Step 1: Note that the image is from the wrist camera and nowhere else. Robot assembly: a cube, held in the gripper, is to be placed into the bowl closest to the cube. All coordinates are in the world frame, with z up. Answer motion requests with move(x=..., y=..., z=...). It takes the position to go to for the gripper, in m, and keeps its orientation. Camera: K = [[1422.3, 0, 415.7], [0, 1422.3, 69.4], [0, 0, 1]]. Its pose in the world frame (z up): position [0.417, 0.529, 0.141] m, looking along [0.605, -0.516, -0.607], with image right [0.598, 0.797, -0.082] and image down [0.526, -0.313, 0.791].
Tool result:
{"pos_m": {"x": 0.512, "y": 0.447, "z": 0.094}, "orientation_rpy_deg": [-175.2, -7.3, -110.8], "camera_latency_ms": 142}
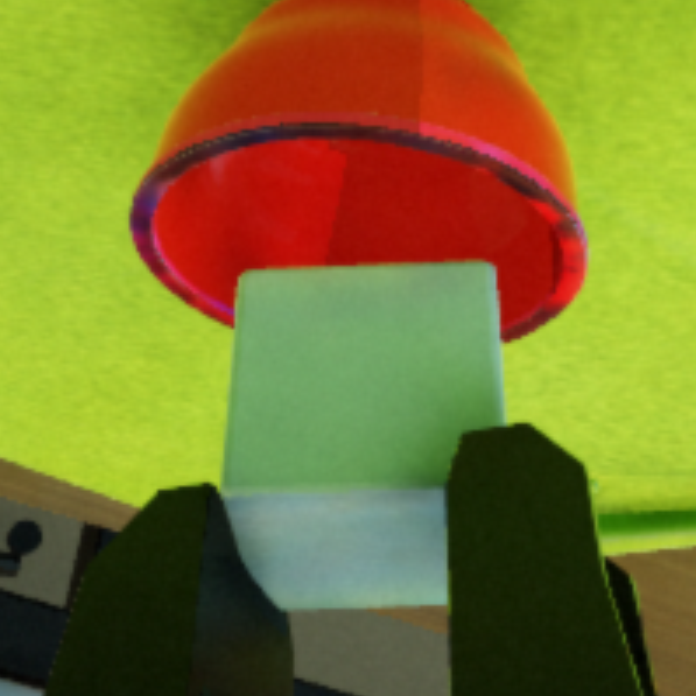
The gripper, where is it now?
{"x": 0.512, "y": 0.447, "z": 0.094}
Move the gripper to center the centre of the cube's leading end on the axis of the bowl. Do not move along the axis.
move(x=0.510, y=0.445, z=0.094)
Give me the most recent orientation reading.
[-175.2, -7.3, -110.8]
